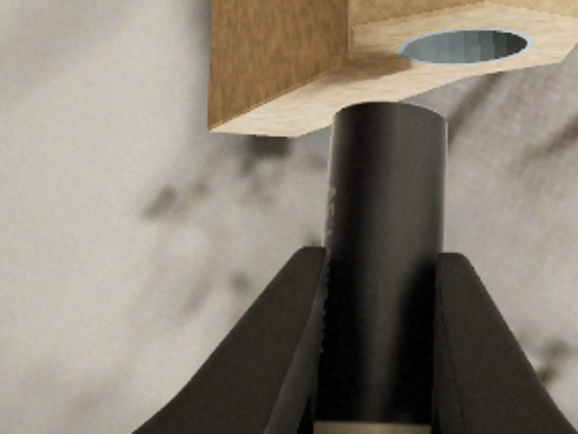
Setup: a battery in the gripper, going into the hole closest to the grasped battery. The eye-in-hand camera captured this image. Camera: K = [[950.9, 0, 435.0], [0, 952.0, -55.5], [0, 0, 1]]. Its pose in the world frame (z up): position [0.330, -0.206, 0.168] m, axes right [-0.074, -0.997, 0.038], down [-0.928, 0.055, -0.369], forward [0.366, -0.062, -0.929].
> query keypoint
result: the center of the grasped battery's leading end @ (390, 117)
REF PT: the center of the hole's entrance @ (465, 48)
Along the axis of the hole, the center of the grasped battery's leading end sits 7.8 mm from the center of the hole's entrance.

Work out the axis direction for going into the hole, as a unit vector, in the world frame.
[1.00, -0.02, 0.00]
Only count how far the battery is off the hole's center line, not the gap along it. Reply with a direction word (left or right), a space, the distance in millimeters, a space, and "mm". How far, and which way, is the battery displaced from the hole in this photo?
left 10 mm
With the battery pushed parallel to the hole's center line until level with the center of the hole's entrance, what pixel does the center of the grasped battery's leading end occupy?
(387, 55)
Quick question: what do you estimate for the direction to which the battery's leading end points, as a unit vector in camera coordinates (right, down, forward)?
[0.03, -0.89, 0.46]
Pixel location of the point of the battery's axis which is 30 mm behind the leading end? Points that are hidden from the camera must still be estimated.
(375, 388)
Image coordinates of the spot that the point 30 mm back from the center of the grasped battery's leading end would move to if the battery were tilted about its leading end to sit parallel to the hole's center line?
(399, 388)
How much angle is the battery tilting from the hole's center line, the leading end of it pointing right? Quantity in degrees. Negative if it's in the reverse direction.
5
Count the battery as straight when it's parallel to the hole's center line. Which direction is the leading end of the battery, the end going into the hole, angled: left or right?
right
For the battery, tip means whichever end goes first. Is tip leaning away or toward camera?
away
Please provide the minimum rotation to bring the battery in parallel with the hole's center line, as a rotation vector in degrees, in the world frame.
[0, -6, 5]
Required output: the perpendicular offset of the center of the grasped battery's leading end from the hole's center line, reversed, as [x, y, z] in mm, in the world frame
[-0.2, -9.6, 2.0]
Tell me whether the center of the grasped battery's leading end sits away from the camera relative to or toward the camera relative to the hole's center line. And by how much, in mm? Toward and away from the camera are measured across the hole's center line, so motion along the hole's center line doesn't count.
away, 2 mm
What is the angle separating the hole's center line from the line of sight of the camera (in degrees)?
75 degrees
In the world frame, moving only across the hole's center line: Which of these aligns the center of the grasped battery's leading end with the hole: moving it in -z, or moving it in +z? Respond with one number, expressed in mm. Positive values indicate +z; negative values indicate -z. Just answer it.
2
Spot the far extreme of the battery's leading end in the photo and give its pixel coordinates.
(392, 134)
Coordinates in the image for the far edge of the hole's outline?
(463, 63)
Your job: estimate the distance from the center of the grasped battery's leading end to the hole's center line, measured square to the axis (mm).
10 mm
